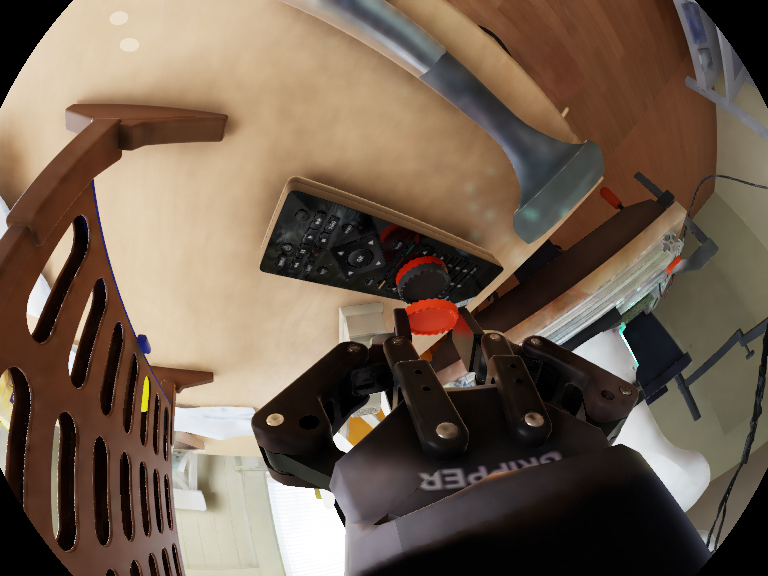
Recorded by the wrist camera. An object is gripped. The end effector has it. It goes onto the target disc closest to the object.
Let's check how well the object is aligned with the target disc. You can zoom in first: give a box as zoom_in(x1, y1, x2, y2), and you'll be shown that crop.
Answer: zoom_in(350, 220, 480, 350)
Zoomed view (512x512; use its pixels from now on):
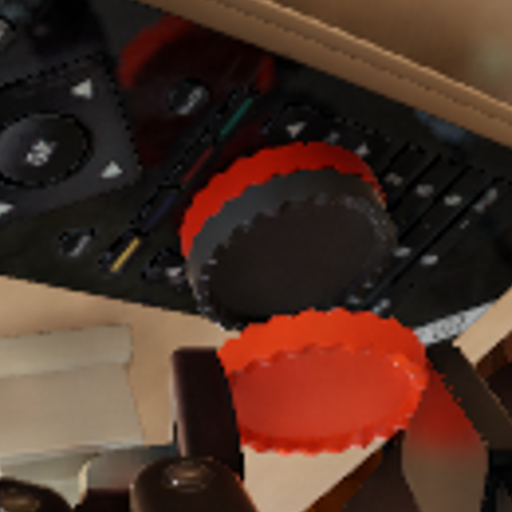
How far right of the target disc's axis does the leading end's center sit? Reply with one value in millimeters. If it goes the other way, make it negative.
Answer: -3.3
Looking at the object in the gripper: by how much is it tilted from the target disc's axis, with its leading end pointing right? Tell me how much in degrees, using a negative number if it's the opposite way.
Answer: 13.3
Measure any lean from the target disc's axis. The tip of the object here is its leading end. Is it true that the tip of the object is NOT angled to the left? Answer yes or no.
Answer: yes
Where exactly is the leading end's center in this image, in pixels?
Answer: (315,369)
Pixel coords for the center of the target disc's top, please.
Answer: (298,271)
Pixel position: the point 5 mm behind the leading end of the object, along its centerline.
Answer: (318,399)
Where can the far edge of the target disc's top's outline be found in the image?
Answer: (319,324)
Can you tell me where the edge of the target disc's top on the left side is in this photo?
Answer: (199,312)
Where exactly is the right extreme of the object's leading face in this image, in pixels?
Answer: (425,347)
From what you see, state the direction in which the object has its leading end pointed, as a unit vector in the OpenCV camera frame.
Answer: [-0.02, -0.81, 0.58]
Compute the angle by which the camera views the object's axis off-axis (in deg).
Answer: 60.2
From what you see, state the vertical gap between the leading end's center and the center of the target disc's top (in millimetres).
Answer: 17.5
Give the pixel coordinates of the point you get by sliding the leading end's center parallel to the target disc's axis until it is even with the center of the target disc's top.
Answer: (278,278)
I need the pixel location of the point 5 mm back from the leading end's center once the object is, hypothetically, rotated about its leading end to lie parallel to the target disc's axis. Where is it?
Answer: (326,396)
